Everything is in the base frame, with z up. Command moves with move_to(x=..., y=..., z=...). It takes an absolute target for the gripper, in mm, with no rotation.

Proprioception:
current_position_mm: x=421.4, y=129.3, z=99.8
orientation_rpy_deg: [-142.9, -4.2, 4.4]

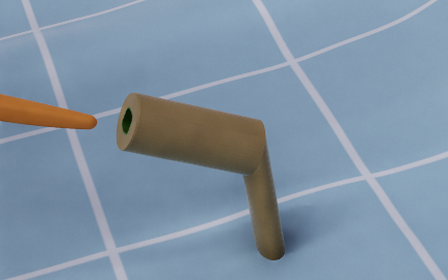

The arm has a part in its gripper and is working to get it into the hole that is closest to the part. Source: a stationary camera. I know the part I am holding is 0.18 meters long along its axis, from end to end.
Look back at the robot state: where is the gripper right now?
x=421.4, y=129.3, z=99.8
